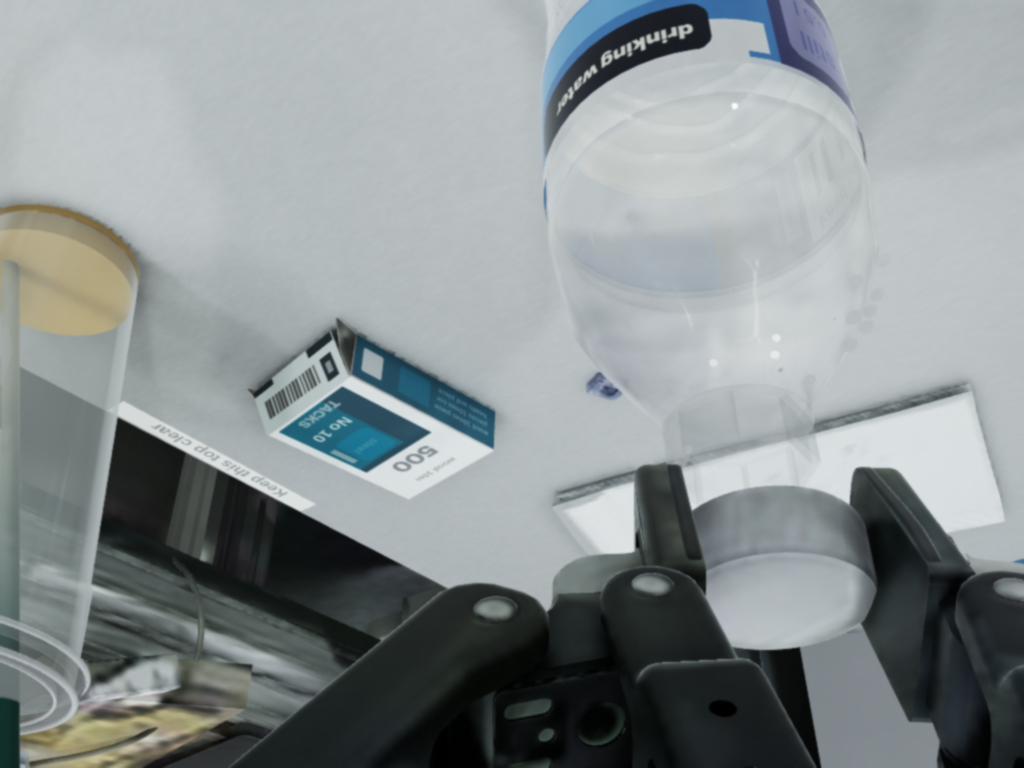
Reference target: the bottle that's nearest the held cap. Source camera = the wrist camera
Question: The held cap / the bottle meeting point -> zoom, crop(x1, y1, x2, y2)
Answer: crop(620, 280, 970, 630)
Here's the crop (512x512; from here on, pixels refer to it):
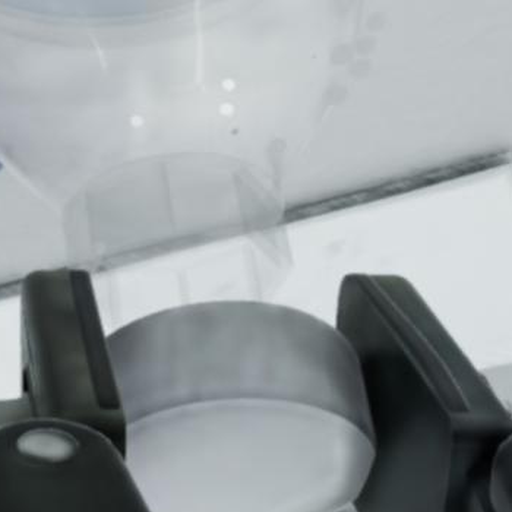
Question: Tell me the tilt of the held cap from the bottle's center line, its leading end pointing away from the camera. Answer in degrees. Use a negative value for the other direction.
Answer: 5
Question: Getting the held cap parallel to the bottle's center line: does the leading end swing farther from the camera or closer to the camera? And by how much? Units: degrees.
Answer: 5° closer
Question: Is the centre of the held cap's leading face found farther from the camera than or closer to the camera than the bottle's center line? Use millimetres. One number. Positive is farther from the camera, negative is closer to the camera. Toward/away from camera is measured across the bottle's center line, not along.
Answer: 1
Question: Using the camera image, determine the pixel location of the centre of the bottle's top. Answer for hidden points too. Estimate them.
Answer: (180, 282)
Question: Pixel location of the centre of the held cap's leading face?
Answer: (214, 376)
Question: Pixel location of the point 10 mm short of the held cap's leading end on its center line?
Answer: (226, 460)
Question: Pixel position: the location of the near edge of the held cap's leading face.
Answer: (203, 296)
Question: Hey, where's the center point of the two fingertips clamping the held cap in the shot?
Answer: (207, 354)
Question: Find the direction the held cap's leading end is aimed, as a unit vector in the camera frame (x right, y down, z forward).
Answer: [0.04, -0.75, 0.65]
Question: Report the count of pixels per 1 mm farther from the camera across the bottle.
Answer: 4.6
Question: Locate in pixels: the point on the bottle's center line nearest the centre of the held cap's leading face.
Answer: (194, 376)
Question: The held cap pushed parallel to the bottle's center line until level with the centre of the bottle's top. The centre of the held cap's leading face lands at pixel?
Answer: (199, 283)
